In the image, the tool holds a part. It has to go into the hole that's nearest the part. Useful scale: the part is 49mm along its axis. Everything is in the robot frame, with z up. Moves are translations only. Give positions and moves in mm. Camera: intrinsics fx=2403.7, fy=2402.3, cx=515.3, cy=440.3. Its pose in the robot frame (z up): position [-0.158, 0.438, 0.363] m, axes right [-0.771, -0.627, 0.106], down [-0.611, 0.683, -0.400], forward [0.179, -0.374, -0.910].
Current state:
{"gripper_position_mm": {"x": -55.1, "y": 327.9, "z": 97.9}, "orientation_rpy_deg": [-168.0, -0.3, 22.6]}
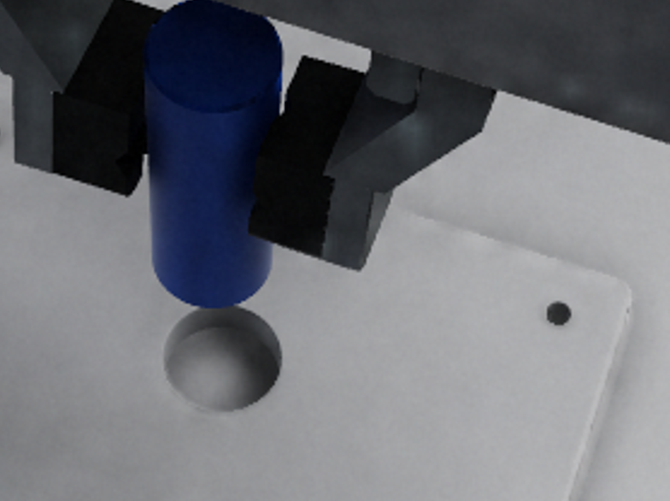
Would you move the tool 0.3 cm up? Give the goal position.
{"x": -55.1, "y": 327.9, "z": 100.9}
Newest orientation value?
[-168.0, -0.3, 22.6]
